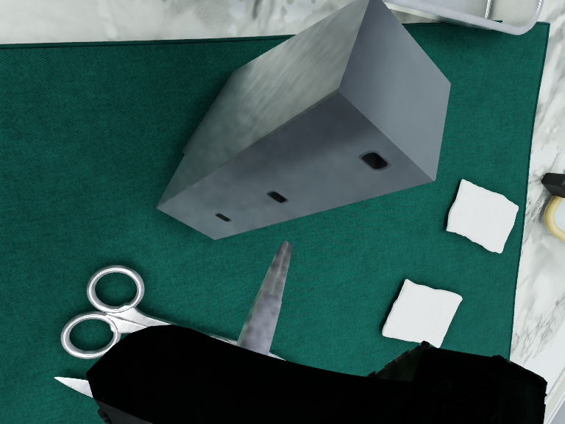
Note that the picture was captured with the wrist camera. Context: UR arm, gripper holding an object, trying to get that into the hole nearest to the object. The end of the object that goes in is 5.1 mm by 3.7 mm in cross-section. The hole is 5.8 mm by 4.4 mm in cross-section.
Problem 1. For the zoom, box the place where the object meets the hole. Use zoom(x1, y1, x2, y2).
zoom(200, 140, 380, 320)
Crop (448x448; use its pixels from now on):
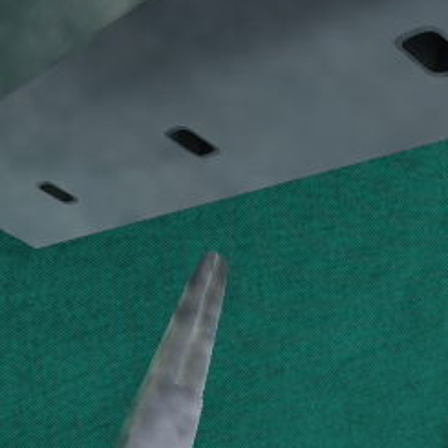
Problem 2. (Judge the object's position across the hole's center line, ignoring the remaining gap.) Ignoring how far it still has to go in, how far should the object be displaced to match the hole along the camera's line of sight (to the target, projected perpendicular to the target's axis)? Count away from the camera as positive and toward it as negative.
+6 mm
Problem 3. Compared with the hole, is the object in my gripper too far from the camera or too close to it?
It's too close to the camera.
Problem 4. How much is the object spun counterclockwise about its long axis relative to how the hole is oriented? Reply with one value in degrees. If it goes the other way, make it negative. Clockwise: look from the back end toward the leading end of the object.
+16
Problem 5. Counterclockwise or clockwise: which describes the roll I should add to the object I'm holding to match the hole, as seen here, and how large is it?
Clockwise, 16°.
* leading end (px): (216, 255)
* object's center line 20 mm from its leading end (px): (169, 396)
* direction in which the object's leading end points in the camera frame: [0.25, -0.65, 0.71]
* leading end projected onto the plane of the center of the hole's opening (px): (254, 144)
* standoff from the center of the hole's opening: 16 mm
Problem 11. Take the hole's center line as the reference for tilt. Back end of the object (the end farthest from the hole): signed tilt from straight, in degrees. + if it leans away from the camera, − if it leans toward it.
-21°
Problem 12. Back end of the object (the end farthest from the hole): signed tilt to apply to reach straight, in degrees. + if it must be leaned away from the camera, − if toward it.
21°
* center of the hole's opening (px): (192, 142)
